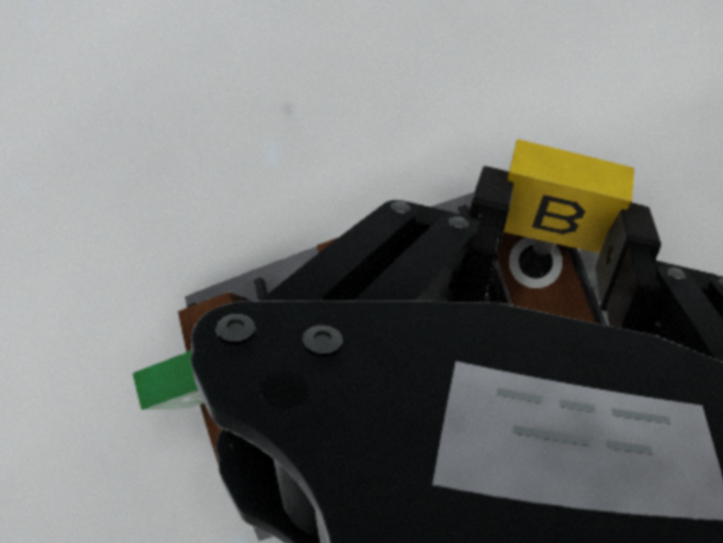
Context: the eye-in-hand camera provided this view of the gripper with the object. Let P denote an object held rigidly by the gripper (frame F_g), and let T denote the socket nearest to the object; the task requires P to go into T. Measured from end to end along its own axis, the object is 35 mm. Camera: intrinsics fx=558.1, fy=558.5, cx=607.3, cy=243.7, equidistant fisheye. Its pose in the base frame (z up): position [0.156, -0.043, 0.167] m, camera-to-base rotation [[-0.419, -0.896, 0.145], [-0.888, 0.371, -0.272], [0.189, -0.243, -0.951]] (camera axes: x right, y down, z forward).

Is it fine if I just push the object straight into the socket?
No. Tilt the object's rear end 6° left and 14° down in the image, pivoting on its lower end. Shift the object 0.1 cm left and 0.3 cm down in the image. Then push it straight in.
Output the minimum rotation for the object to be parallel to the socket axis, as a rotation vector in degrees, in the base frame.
[-12, -10, 0]
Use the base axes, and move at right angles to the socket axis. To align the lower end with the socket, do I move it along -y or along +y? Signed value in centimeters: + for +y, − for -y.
0.3
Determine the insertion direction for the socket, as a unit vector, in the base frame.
[0.00, 0.00, -1.00]
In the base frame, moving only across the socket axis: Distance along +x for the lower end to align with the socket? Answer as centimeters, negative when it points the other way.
-0.2
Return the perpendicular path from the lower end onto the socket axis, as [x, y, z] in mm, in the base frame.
[-2.4, 2.6, 0.0]
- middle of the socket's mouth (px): (535, 261)
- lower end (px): (542, 247)
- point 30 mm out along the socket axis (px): (545, 231)
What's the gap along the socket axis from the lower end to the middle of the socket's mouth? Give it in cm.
Unclear from nearly end-on: probably 0 to 1.5 cm. A side view would help.
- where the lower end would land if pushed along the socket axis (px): (541, 249)
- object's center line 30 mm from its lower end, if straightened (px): (553, 213)
